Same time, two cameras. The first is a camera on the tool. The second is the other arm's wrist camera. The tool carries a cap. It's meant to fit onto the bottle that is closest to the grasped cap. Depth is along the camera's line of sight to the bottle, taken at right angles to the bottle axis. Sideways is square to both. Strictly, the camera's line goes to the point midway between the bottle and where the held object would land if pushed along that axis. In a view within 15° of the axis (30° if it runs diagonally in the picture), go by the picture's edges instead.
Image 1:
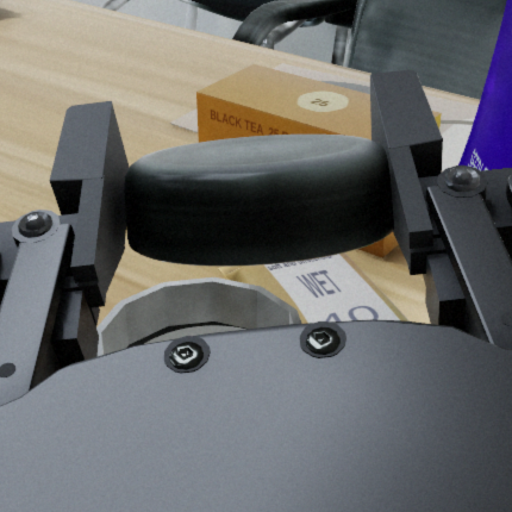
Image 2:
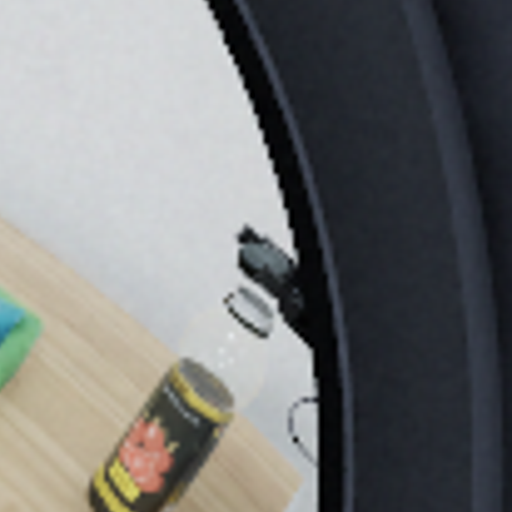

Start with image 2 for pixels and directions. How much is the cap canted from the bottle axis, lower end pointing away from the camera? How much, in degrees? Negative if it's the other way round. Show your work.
If it were straight, the cap would be seen about 75° from end-on
It's seen about 63° from end-on
Its tail end leans 75 - 63 = 12° toward the camera, so its lower end points away from the camera
Answer: 12
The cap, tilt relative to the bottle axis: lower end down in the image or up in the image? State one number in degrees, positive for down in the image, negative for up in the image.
13
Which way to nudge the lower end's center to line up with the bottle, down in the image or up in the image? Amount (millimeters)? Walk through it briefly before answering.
Lower end at (261, 272), bottle at (256, 302)
Gap along the axis ≈ 18.9 mm
Pushed straight on, it lands at (250, 293)
Its miss has a component of 9.9 px up in the image
Scale that way ≈ 1.39 px/mm
Offset = 9.9 / 1.39 = 7.1 mm
Answer: 7.1 mm down
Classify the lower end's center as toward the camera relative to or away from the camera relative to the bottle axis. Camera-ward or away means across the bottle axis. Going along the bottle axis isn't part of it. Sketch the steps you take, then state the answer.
Image 2: lower end at (261, 272), bottle at (256, 302)
Image 1: lower end at (262, 231), bottle at (200, 337)
Let g be the gap along the axis, d the offset away from image 2's camera, and s the offset downward in image 2
s ≈ -7.1 mm
In image 2 it looks 20.4 mm out along the axis: 0.96 g + 0.29 d = 20.4
In image 1 it looks 10.5 mm across the axis (right is positive): 0.81 d - 0.58 s = 10.5
Solving: g = 18.9 mm, d = 7.9 mm
Answer: away
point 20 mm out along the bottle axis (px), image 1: (194, 232)
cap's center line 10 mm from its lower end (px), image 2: (264, 260)
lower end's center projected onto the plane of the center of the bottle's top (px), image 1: (262, 329)
